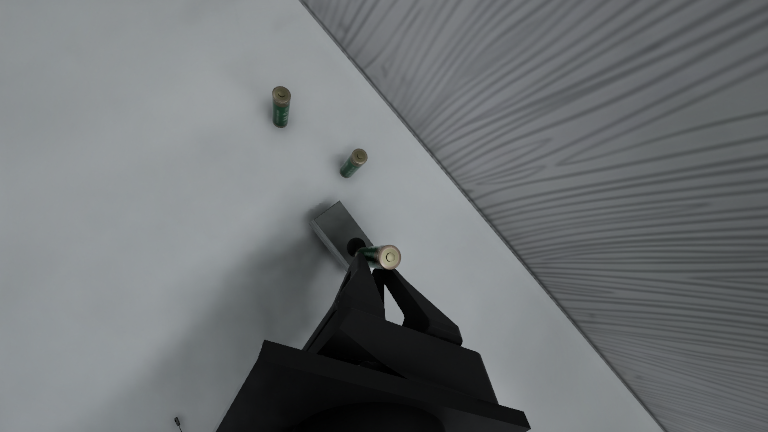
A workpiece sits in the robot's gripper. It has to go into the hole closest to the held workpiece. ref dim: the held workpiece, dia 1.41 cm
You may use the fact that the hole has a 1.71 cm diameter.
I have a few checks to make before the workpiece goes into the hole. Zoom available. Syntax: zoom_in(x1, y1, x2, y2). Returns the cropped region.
zoom_in(300, 210, 400, 310)
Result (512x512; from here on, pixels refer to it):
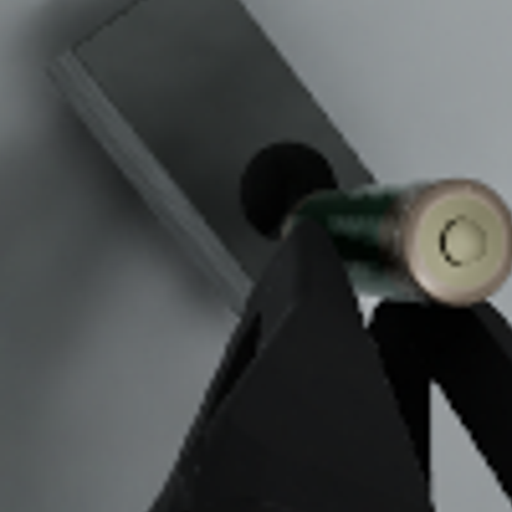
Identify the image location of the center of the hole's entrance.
(289, 191)
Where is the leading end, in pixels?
(327, 240)
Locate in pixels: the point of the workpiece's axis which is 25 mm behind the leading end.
(387, 241)
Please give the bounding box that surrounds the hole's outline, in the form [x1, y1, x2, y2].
[239, 141, 337, 242]
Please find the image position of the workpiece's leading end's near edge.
(279, 243)
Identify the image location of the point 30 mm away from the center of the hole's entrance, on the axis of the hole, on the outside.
(344, 186)
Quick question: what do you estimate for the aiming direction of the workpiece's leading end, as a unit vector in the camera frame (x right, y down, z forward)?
[-0.37, 0.13, 0.92]
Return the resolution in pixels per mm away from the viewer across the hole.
5.7
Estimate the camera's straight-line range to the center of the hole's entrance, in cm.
24.6 cm
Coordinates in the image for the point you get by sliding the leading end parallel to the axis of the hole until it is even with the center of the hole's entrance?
(255, 239)
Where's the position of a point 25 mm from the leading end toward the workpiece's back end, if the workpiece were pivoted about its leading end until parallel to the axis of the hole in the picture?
(387, 242)
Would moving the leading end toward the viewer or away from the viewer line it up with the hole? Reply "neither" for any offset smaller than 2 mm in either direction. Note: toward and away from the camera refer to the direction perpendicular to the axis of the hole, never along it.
away
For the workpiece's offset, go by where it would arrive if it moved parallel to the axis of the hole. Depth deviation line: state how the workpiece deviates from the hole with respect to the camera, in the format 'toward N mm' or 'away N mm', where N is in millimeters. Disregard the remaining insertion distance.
toward 6 mm
